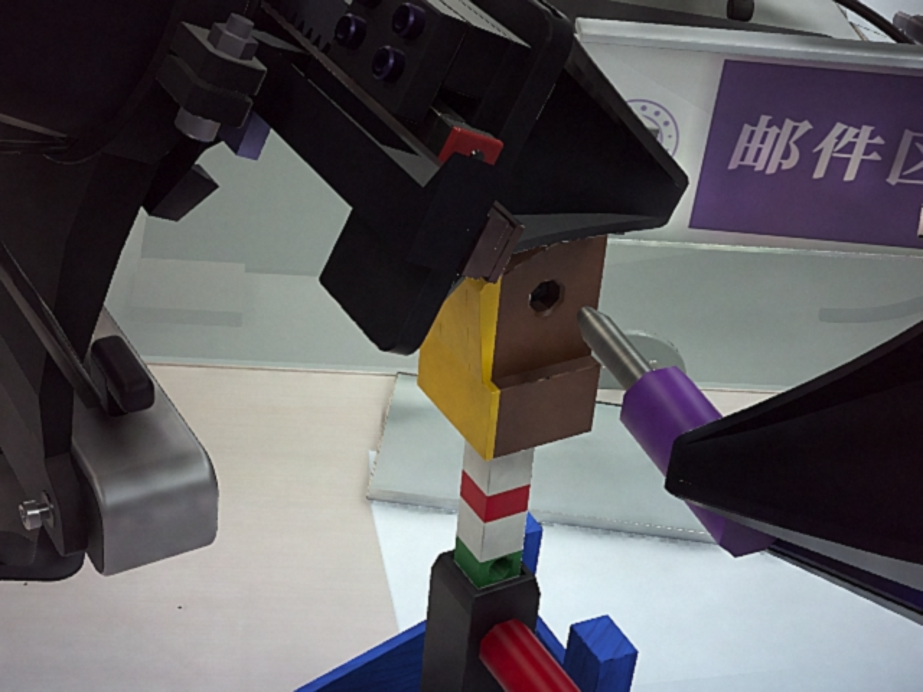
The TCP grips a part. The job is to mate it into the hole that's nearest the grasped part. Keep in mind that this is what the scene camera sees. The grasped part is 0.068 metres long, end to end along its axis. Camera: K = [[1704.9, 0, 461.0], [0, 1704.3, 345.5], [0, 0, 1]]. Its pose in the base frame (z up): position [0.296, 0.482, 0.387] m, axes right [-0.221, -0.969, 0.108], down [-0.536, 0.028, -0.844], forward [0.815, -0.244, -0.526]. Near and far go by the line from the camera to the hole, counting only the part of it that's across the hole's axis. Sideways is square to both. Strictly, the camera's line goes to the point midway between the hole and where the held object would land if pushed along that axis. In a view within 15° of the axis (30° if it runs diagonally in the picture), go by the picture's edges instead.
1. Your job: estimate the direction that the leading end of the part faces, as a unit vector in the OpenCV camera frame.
[-0.41, -0.57, 0.72]
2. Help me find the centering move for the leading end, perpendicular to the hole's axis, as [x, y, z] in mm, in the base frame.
[-0.5, 1.7, -2.4]
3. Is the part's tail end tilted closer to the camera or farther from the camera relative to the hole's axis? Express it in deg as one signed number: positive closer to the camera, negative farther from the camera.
+1
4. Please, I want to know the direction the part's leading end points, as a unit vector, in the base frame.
[0.98, 0.20, 0.06]
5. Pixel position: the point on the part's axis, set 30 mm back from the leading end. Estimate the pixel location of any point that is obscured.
(654, 398)
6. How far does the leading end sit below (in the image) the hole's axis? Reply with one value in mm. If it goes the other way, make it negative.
-3.0
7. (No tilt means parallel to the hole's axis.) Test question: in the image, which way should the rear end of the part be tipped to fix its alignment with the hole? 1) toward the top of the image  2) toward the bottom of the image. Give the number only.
1
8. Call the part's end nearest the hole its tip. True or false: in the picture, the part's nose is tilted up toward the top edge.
True
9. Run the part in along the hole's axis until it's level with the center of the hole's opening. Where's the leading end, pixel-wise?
(555, 286)
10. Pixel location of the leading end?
(583, 312)
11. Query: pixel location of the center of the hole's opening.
(546, 297)
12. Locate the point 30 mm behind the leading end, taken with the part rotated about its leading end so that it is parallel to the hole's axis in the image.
(667, 389)
